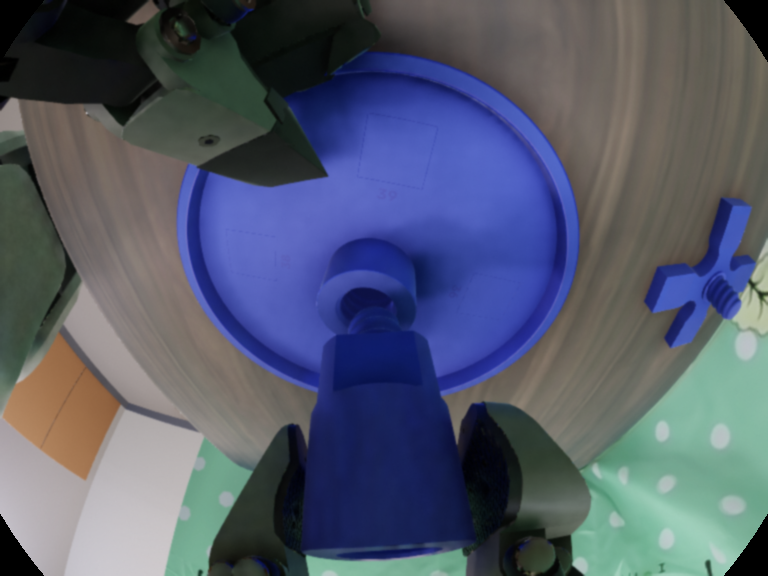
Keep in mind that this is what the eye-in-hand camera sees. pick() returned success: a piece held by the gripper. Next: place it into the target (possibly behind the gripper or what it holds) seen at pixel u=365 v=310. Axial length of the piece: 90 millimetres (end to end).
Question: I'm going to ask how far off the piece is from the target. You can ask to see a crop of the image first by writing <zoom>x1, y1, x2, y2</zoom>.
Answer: <zoom>200, 220, 520, 540</zoom>
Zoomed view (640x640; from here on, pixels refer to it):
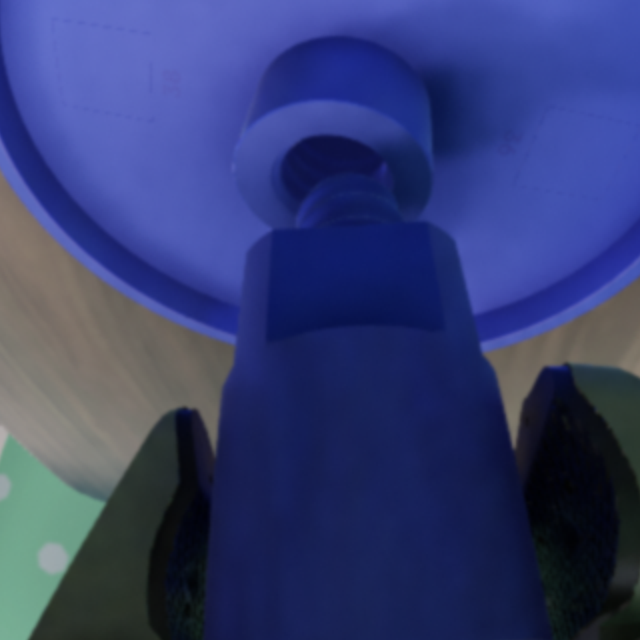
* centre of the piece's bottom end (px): (348, 202)
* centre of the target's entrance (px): (331, 181)
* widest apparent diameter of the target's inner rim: 120 px
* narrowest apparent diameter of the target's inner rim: 87 px
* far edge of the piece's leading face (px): (344, 232)
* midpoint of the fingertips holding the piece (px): (362, 404)
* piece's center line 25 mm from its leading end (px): (353, 292)
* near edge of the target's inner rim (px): (337, 134)
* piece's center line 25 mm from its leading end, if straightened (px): (337, 297)
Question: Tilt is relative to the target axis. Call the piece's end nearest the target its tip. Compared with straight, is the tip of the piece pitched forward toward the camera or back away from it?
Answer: The tip is pitched back away from the camera.
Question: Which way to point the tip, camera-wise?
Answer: Toward the camera.
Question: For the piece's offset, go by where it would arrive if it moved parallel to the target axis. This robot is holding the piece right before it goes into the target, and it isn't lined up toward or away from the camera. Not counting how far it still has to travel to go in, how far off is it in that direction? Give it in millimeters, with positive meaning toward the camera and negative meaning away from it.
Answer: -2 mm
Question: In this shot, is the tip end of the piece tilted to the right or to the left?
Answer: It's tilted to the left.
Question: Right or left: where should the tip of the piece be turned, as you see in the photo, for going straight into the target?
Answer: right
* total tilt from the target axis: 8°
